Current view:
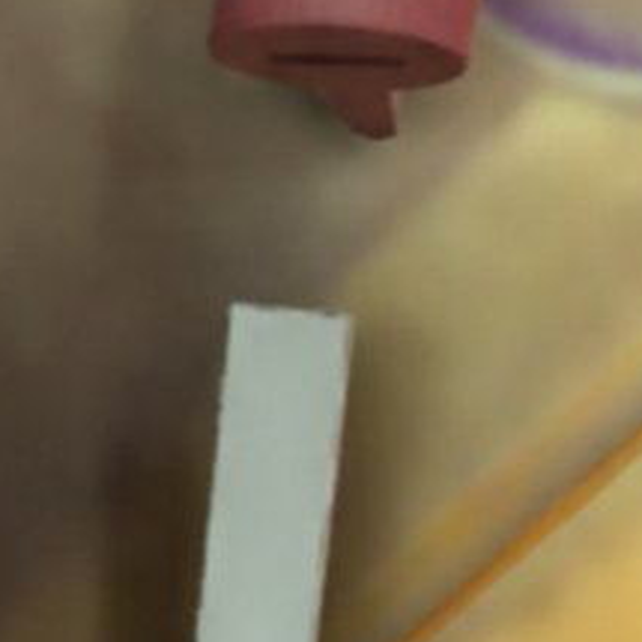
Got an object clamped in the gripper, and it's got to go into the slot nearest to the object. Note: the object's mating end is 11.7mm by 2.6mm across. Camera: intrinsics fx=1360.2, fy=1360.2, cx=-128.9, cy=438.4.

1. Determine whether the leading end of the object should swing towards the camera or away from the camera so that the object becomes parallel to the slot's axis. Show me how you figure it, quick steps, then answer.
If it were straight, the object would be seen about 85° from end-on
It's seen about 94° from end-on
Its rear end leans 94 - 85 = 9° away from the camera, so its leading end points towards the camera
Answer: away
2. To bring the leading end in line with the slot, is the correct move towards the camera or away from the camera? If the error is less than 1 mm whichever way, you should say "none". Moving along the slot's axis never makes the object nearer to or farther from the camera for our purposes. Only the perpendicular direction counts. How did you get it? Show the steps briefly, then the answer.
Leading end at [291, 308], slot at [333, 60]
Gap along the axis ≈ 24.6 mm
Pushed straight in, it lands at [334, 54]
Its miss has a component of 5.9 px towards the camera
Scale that way ≈ 2.72 px/mm
Offset = 5.9 / 2.72 = 2.2 mm
Answer: away
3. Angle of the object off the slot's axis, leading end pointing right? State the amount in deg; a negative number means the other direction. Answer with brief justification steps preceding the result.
Leading end at [291, 308]
20 mm back along its center line: [269, 508]
If it were straight, that would be at [257, 511]
The difference has a component of 10.8 px right
At about 10.54 px/mm, that's 10.8 / 10.54 = 1.0 mm
Its rear end leans asin(1.0 / 20) = 3° that way, so its leading end points left
Answer: -3
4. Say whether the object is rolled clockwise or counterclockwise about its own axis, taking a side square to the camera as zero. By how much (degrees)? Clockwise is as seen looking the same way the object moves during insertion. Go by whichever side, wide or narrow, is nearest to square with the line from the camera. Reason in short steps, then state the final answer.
Across its leading end, its midline runs from [232, 303] to [354, 314]
Square to the camera, that would run from [230, 303] to [354, 313]
So it's rolled about 12° counterclockwise
Answer: counterclockwise, 12 degrees
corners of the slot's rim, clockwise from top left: [263, 53], [401, 57], [404, 68], [270, 63]
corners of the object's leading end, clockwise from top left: [228, 303], [235, 302], [356, 313], [351, 315]
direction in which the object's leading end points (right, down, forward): [0.06, -0.98, -0.19]
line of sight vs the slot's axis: 76 degrees
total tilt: 9 degrees
